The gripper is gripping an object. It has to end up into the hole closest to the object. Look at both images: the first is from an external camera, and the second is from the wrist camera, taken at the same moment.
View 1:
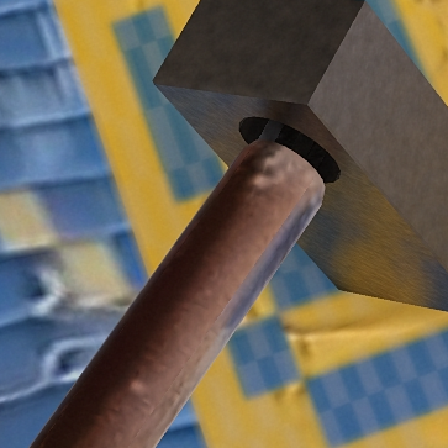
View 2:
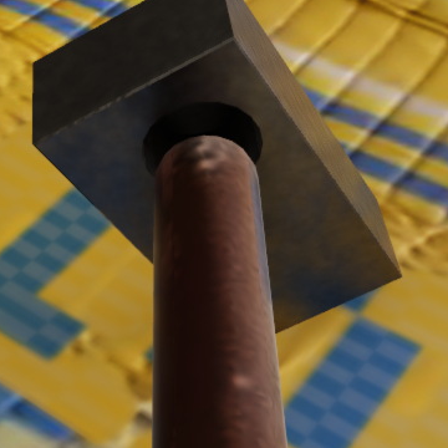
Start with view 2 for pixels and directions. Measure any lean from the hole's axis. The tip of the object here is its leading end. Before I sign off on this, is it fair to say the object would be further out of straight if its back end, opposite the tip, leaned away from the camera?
No

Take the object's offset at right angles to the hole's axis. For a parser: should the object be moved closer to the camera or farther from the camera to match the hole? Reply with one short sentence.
It should be moved closer to the camera.

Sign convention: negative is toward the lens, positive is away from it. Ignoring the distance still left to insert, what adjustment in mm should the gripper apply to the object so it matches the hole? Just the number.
-4.7

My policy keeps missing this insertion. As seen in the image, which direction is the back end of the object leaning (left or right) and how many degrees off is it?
Left, 4 degrees

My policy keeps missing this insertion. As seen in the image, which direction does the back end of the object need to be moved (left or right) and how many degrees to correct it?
Right, 4 degrees
